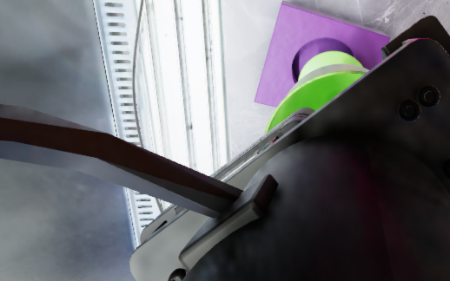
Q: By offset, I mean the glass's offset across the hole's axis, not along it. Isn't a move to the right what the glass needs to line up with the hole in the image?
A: No

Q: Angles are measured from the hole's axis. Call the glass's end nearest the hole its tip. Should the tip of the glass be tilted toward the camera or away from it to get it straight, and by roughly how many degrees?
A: Toward the camera, 11°

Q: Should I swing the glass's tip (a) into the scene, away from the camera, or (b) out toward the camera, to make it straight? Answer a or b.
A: b

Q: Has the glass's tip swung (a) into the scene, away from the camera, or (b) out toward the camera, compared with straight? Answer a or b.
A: a

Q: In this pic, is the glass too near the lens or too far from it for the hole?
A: Too far

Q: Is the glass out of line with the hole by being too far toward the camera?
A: No
